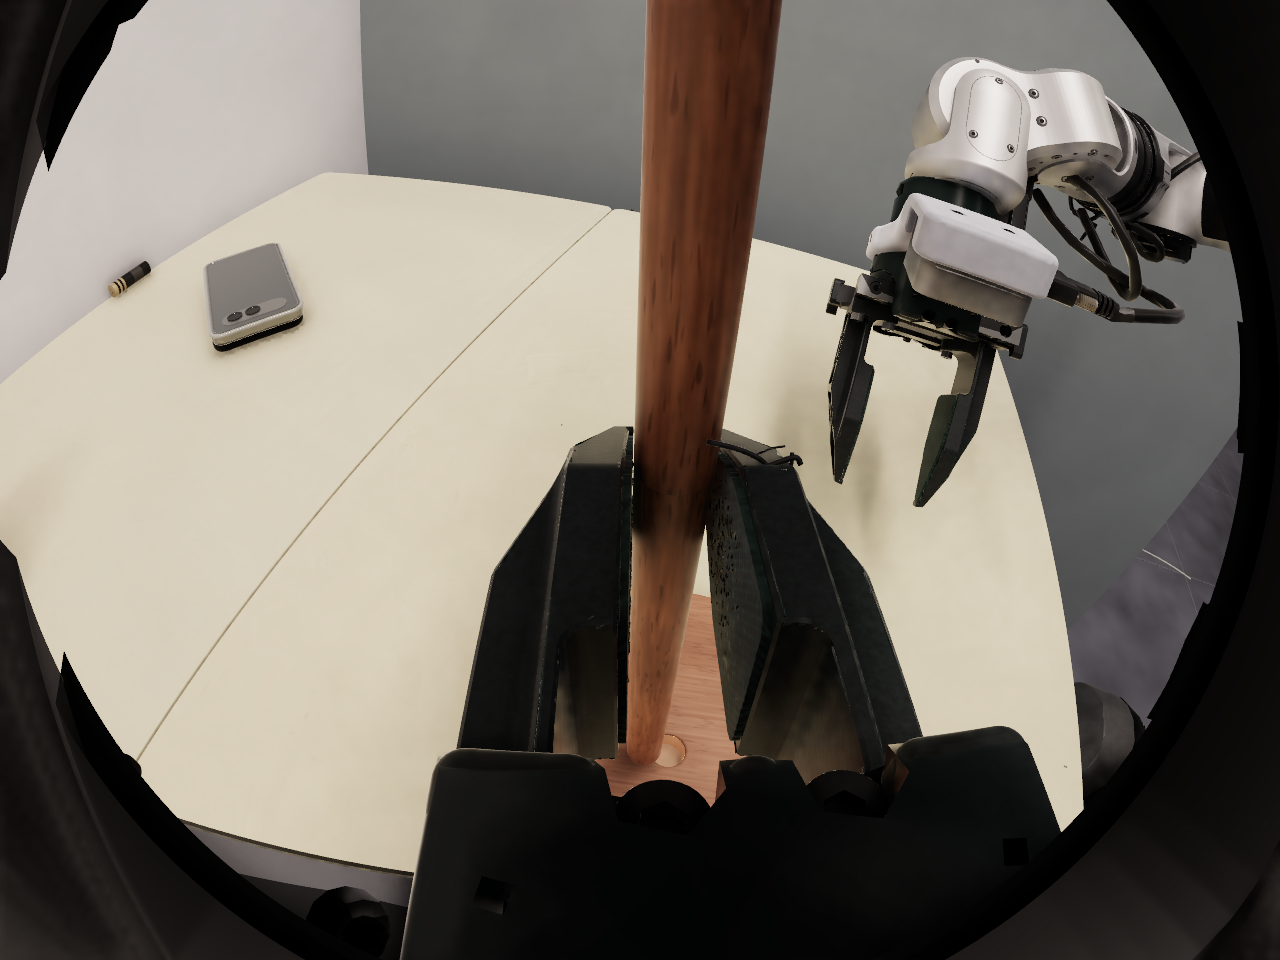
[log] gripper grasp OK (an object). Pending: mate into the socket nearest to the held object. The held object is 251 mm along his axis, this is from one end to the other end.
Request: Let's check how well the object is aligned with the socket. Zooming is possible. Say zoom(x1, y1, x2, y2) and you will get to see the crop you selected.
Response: zoom(570, 690, 710, 830)
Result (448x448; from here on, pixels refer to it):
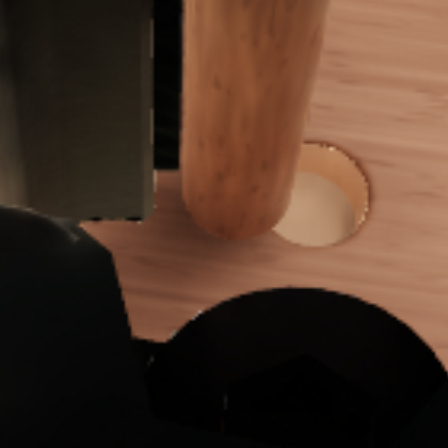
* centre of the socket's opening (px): (314, 192)
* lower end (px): (237, 190)
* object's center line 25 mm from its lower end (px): (244, 125)
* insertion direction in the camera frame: [-0.11, 0.70, 0.70]
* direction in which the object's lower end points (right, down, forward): [-0.02, 0.64, 0.76]
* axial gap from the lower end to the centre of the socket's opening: 0.3 cm
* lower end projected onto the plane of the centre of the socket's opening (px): (233, 199)

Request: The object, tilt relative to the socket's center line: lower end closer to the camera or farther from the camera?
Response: farther

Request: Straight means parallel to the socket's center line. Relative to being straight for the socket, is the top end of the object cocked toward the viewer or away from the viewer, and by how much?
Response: Toward the viewer, 6°

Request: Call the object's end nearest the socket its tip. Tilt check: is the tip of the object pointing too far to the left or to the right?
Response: right

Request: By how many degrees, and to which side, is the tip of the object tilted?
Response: 3° to the right

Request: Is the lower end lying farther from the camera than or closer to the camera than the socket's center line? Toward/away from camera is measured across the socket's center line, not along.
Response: closer

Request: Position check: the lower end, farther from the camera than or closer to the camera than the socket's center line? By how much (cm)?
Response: 0.4 cm closer

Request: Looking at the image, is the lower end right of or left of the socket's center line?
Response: left

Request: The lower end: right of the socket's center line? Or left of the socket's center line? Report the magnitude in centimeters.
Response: 0.8 cm left
